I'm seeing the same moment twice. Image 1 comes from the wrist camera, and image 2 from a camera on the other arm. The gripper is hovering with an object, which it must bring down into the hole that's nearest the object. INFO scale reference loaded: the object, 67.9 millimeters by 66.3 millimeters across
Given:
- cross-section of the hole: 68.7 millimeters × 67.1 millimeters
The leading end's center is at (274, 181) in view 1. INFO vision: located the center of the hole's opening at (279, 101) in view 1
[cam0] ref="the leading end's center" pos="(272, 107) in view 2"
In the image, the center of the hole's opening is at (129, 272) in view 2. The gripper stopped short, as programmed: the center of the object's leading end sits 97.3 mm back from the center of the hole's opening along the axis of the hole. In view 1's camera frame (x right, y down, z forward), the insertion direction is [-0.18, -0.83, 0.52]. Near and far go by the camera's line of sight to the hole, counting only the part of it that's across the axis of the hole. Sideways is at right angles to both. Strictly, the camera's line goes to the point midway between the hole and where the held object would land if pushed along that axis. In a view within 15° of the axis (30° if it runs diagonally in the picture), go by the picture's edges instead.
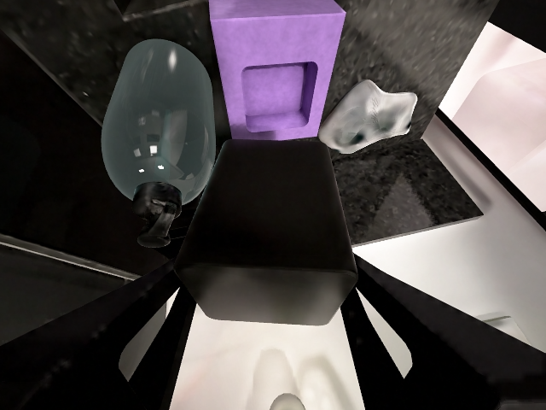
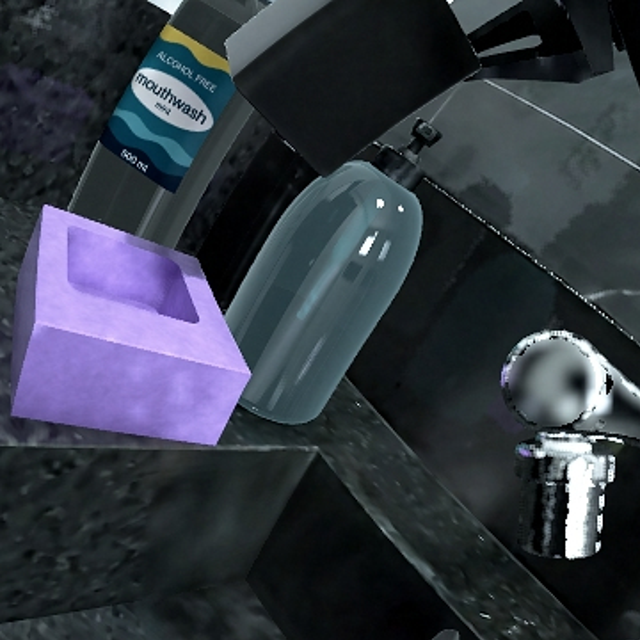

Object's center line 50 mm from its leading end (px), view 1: (270, 238)
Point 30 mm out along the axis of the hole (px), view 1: (285, 120)
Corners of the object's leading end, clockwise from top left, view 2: (223, 38), (302, 124), (328, 184), (231, 84)
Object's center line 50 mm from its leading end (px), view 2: (362, 38)
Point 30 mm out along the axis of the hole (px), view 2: (156, 215)
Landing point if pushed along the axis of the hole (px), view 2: (169, 285)
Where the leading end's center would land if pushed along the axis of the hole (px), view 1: (256, 103)
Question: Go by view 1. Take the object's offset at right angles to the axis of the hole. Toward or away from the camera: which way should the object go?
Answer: Away from the camera
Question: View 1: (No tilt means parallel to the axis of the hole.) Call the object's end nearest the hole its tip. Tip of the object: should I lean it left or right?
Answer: Left.
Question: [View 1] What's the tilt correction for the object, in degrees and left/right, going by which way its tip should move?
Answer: 10° left
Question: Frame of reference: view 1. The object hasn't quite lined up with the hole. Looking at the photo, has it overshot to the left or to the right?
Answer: It has overshot to the left.
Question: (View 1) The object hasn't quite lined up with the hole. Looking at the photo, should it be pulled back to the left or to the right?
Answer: It should be pulled back to the right.
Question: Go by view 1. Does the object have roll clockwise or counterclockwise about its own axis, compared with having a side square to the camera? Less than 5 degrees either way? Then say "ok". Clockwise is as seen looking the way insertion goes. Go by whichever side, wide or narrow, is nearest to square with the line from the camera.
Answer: ok
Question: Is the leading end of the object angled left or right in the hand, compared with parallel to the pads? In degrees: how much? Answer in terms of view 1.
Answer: Right, 4 degrees
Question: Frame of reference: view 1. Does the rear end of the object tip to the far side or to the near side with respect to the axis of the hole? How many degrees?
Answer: Near side, 15 degrees
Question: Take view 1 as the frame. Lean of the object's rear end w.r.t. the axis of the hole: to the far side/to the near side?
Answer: Near side
